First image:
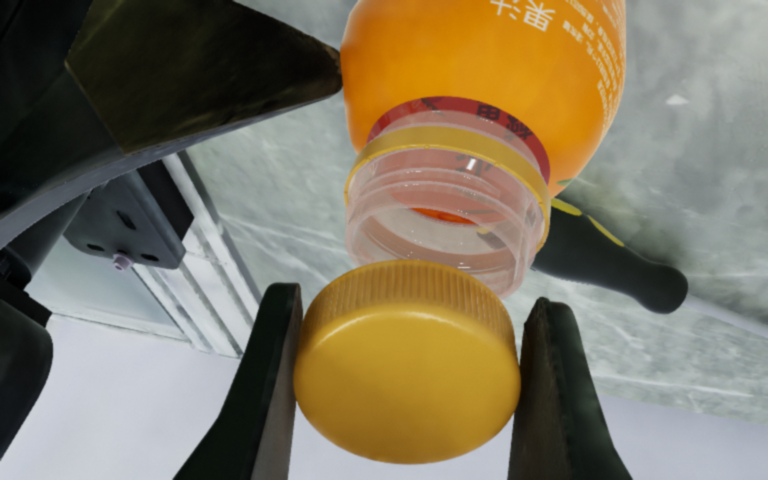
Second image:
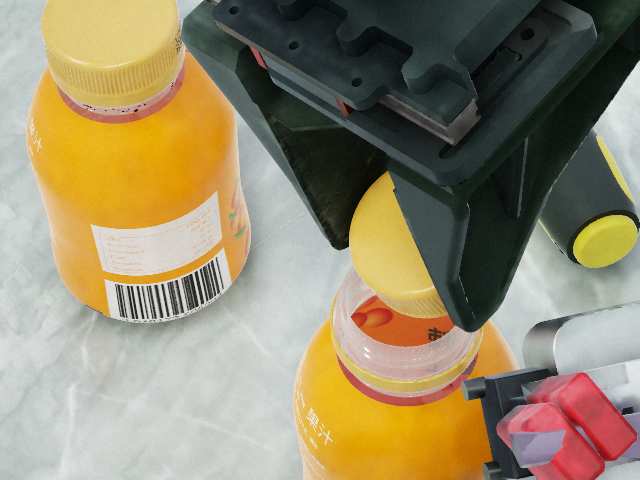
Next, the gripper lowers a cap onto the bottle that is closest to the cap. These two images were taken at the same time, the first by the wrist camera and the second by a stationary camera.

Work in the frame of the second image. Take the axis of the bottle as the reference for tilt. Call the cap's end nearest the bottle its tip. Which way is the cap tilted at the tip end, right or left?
Right
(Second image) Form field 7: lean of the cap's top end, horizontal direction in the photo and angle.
Left, 23°
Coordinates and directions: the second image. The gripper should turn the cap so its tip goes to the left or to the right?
So the tip goes to the left.
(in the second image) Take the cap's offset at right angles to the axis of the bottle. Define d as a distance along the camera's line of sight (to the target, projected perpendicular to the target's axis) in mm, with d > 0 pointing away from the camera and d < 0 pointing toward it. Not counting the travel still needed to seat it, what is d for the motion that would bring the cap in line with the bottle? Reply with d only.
-6.9
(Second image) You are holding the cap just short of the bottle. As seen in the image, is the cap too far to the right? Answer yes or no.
Yes
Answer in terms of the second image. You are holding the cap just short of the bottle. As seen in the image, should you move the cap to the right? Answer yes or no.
No
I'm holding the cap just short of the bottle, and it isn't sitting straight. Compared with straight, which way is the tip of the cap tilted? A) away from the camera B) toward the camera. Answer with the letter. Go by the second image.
A
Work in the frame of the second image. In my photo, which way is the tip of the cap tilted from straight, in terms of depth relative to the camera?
Away from the camera
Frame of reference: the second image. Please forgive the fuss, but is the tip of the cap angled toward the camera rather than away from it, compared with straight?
No
